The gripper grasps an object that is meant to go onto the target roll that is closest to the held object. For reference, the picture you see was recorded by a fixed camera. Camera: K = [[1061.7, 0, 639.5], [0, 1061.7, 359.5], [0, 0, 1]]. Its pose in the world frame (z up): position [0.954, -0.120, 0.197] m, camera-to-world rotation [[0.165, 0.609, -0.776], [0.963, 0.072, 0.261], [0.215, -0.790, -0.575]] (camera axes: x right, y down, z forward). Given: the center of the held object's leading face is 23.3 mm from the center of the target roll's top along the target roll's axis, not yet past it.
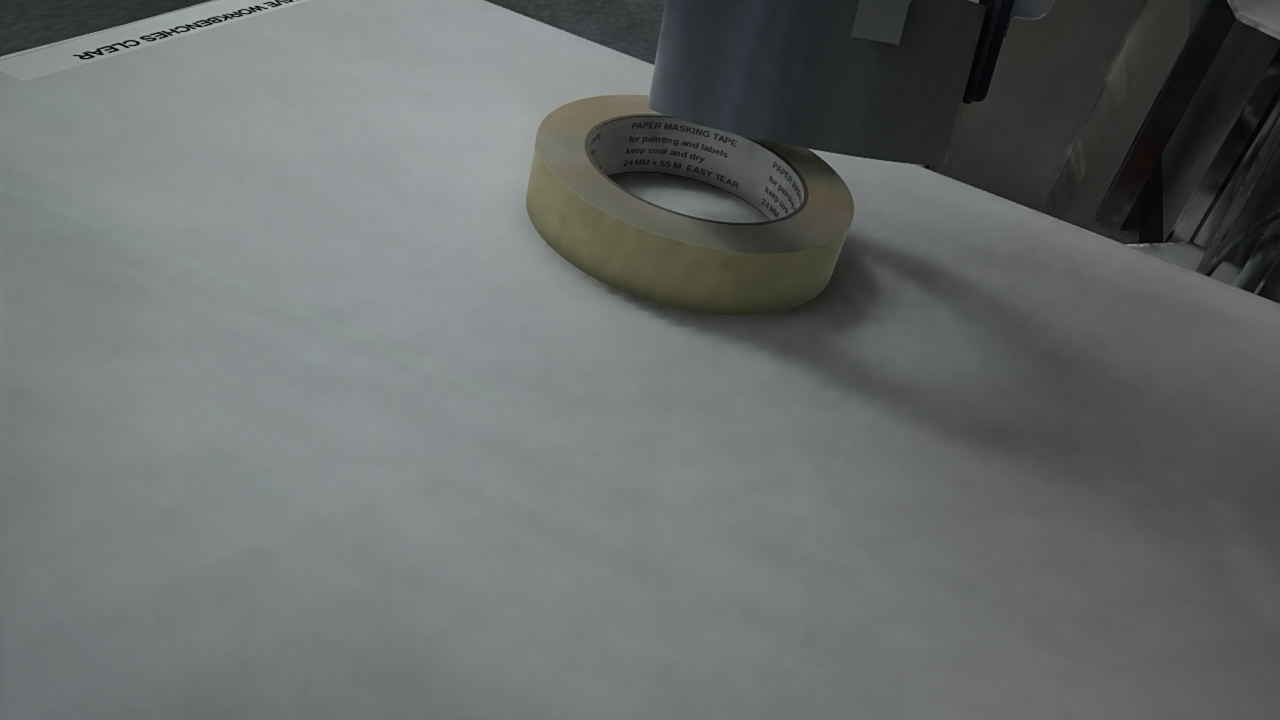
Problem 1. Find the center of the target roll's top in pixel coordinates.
(697, 165)
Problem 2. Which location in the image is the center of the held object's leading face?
(795, 132)
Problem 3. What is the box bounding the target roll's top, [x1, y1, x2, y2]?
[537, 94, 853, 252]
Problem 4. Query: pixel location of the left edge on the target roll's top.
(541, 119)
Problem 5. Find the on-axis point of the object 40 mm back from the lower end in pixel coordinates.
(821, 9)
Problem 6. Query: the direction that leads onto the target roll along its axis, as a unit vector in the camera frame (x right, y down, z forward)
[-0.21, 0.79, 0.57]
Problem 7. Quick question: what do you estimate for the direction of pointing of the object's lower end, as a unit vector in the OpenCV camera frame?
[-0.17, 0.94, 0.31]
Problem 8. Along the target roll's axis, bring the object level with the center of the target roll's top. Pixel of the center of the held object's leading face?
(775, 192)
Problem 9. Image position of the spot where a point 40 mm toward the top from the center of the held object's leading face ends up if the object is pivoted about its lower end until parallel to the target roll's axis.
(833, 17)
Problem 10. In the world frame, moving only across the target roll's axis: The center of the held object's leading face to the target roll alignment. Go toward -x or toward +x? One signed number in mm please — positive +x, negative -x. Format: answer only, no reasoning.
-14.1
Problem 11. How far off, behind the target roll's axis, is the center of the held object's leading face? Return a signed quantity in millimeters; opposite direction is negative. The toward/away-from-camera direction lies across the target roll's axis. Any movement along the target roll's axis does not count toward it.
-3.8
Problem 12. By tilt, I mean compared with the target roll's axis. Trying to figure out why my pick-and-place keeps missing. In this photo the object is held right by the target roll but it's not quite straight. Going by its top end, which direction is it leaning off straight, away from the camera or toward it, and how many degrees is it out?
Away from the camera, 17°
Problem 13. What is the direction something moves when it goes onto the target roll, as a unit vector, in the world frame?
[0.00, 0.00, -1.00]
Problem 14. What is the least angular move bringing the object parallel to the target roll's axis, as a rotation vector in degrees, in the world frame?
[1, 18, 0]
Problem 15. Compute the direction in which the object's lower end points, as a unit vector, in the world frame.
[0.31, -0.02, -0.95]
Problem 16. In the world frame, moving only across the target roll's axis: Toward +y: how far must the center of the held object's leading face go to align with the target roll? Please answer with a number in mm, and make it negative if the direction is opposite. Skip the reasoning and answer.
-25.8
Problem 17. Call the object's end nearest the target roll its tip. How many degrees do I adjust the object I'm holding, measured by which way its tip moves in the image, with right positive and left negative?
-5°
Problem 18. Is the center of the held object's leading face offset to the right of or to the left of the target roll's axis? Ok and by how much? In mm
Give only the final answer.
right, 29.1 mm
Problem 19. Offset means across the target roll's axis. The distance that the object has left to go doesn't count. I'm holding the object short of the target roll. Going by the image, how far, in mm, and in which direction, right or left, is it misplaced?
29.1 mm, right
